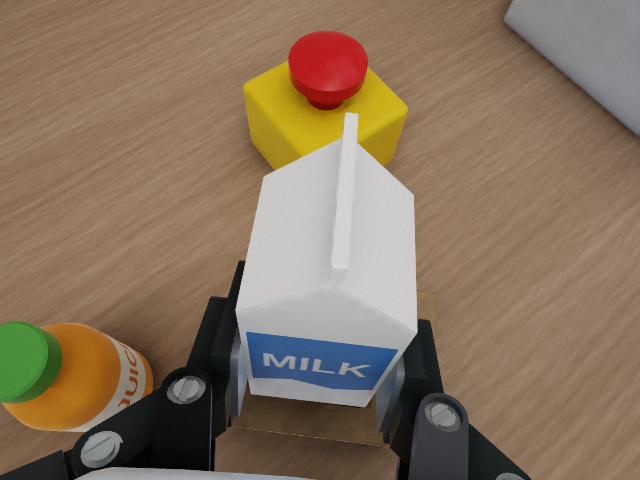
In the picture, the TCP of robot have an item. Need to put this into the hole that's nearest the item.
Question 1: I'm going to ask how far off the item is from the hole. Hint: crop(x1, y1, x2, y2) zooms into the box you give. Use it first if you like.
crop(140, 140, 480, 480)
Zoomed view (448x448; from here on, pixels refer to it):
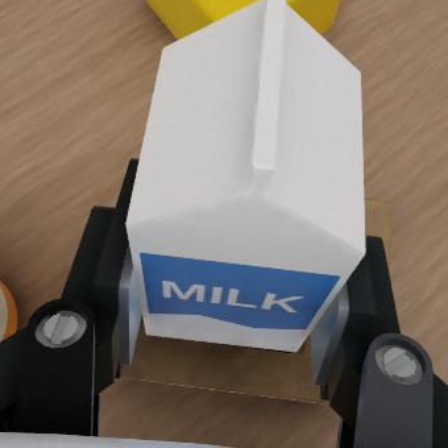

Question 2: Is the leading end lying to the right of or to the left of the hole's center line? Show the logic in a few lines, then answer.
Leading end at [229, 270], hole at [242, 274]
Gap along the axis ≈ 16.9 mm
Pushed straight in, it lands at [227, 280]
Its miss has a component of 14.9 px to the left
Scale that way ≈ 3.13 px/mm
Offset = 14.9 / 3.13 = 4.8 mm
Answer: left

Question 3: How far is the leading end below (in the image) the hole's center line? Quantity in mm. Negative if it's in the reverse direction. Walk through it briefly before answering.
Leading end at [229, 270], hole at [242, 274]
Gap along the axis ≈ 16.9 mm
Pushed straight in, it lands at [227, 280]
Its miss has a component of 6.2 px toward the bottom of the picture
Scale that way ≈ 3.17 px/mm
Offset = 6.2 / 3.17 = 2.0 mm
Answer: 2.0

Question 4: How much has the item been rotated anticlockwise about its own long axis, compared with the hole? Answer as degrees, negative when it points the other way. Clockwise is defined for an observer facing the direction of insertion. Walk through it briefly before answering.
Across its leading end, its midline runs from [157, 262] to [300, 279]
Matched to the hole, that would run from [158, 261] to [300, 280]
So it's rolled about 1° anticlockwise
Answer: 1

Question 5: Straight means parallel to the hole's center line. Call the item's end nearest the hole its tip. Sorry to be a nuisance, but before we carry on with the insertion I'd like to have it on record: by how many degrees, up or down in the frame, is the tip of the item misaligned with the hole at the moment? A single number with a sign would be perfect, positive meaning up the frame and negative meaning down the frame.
-9°

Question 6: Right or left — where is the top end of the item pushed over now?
It is pushed over to the right.

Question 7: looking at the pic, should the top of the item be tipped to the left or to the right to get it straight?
left

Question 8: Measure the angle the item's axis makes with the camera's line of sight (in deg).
20°

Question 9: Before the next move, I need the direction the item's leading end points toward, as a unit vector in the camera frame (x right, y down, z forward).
[-0.08, 0.54, 0.84]

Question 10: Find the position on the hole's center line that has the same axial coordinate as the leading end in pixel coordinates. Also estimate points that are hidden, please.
[245, 264]

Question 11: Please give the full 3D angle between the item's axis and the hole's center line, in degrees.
10°
